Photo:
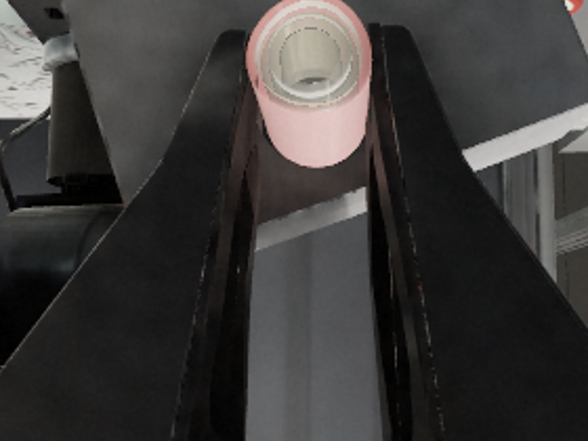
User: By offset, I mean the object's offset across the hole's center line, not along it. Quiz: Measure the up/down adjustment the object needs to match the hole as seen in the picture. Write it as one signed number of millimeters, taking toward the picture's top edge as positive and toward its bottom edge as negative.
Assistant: +2.5 mm

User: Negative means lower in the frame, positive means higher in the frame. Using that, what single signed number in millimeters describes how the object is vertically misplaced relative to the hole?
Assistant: -2.5 mm

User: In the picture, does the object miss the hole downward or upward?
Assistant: It misses downward in the picture.
